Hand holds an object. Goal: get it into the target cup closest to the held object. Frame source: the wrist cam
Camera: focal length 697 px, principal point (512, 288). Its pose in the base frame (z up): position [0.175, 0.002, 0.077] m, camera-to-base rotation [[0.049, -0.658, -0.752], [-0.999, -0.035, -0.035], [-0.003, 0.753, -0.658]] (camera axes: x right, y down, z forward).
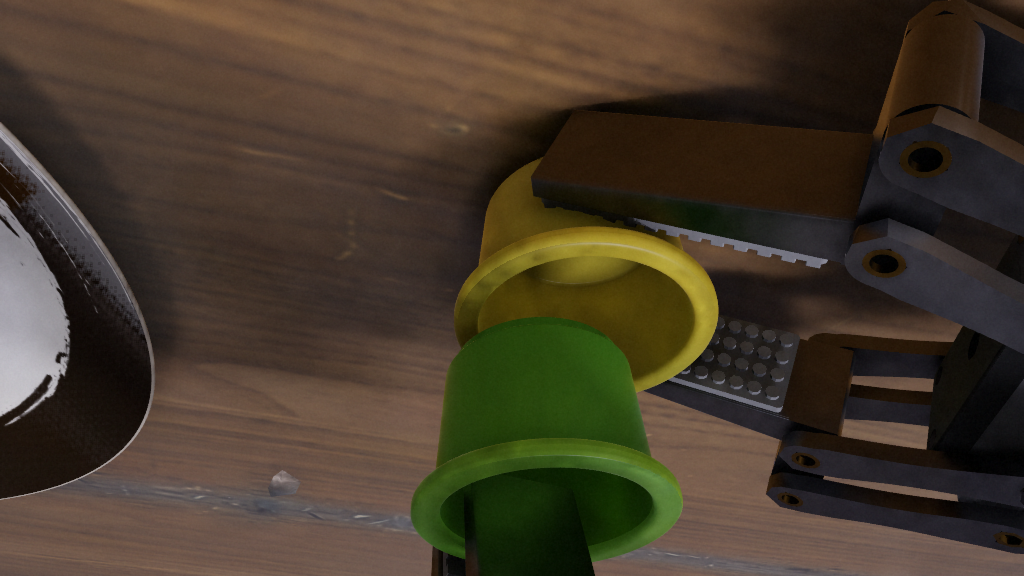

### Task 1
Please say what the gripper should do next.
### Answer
Move the object 10.4 mm to the right and 9.6 mm toward the viewer. Then guide it straight in.
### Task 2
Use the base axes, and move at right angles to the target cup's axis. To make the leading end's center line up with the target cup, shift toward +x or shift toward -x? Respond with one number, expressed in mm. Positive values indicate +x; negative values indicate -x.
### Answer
10.9
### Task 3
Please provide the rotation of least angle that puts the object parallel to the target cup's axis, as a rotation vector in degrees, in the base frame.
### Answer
[-2, 0, 0]
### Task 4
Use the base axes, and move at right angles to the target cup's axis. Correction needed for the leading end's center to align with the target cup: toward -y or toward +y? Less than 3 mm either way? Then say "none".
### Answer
-y
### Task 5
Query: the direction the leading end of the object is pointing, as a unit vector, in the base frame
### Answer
[-0.01, 0.03, -1.00]
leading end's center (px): (537, 368)
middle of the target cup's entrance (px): (584, 332)
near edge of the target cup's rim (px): (583, 257)
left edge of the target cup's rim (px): (476, 337)
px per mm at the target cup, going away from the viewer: 2.9
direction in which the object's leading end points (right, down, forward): [-0.03, -0.75, 0.66]
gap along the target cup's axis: 1.8 mm
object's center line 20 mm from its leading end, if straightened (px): (539, 451)
